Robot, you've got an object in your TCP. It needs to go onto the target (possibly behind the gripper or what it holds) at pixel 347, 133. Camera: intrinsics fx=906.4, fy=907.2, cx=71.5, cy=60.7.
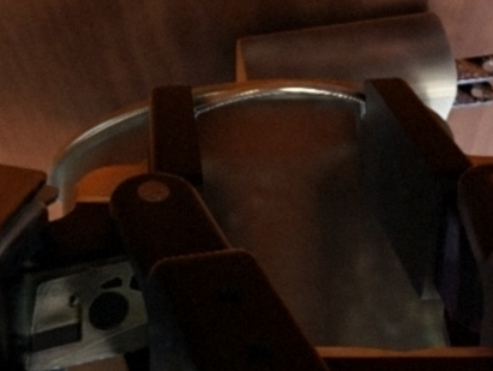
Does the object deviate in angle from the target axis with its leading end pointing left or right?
right

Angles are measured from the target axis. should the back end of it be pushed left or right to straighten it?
right

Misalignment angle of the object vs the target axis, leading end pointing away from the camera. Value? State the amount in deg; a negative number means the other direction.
-2.8

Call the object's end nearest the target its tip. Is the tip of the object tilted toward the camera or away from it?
toward

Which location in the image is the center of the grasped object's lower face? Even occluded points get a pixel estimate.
[244, 168]

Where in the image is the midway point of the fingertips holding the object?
[272, 126]

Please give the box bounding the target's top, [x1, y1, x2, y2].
[248, 90, 460, 170]

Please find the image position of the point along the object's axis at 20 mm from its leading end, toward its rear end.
[253, 248]

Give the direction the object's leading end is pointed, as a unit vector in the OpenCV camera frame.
[-0.02, -0.88, 0.48]

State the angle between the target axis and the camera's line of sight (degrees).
64.9°

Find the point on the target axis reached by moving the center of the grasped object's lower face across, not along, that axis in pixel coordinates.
[353, 155]

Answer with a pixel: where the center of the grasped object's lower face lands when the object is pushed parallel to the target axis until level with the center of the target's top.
[240, 146]
